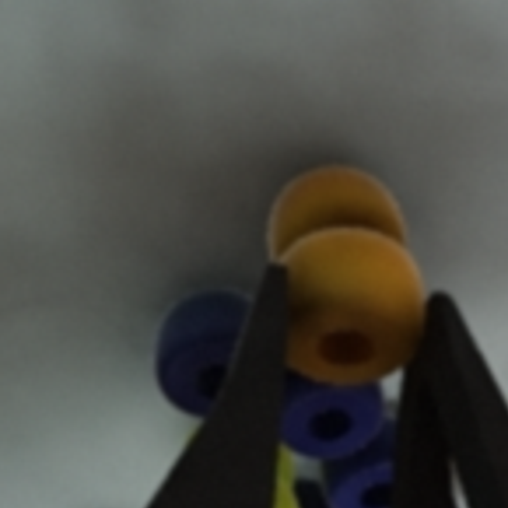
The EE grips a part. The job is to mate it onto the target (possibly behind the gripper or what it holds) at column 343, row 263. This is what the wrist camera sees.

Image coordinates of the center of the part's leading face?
(346, 269)

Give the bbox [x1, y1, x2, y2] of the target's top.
[281, 210, 404, 312]

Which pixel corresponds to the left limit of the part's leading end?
(281, 277)

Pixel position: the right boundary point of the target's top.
(403, 247)

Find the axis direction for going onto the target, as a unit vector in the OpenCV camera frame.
[-0.16, -0.58, 0.80]

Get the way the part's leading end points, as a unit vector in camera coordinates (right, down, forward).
[0.01, -0.75, 0.66]

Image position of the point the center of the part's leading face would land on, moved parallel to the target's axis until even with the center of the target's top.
(340, 245)

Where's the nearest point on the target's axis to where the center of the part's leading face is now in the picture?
(350, 287)

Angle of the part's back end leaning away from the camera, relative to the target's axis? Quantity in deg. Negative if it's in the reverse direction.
11

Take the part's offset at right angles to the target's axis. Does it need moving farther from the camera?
Yes.

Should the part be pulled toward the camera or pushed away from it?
pushed

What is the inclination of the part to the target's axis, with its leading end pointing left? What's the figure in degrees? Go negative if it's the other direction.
-12

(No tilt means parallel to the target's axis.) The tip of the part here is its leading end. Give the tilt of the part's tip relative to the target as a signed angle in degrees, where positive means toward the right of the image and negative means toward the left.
+12°
